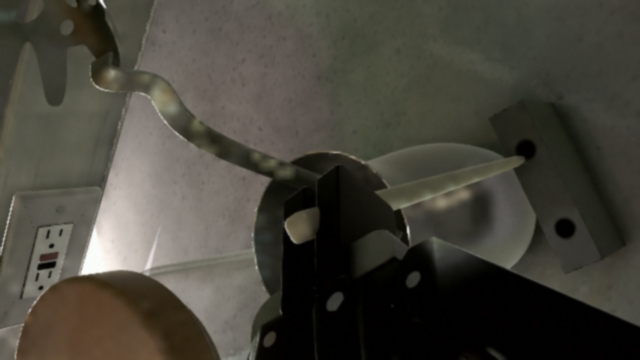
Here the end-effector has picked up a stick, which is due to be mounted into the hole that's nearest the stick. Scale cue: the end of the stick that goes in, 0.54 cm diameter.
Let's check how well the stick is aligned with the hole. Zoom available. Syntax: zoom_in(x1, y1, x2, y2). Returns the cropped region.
zoom_in(470, 120, 570, 220)
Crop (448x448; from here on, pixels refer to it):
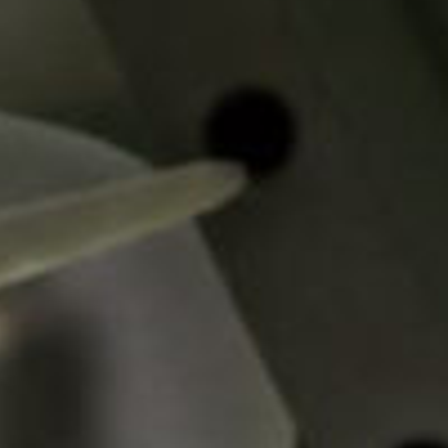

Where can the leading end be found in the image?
(236, 175)

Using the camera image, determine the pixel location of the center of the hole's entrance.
(250, 133)

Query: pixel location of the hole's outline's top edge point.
(247, 90)

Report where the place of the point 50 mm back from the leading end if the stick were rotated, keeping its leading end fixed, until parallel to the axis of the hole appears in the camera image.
(68, 189)

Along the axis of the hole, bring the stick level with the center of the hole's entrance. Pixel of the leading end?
(243, 175)

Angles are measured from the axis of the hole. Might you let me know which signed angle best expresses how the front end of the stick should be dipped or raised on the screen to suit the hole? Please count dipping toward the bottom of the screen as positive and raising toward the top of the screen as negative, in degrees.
+3°

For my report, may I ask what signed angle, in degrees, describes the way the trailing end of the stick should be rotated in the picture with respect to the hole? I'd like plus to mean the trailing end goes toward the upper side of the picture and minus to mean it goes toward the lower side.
+3°

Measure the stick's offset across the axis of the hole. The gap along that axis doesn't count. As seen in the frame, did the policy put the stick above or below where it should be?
Below

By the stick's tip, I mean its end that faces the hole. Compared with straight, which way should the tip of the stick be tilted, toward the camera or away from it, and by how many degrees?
Toward the camera, 7°

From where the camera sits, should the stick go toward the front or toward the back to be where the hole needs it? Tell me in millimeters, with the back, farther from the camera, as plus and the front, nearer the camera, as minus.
-1.0 mm

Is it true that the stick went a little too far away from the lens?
Yes
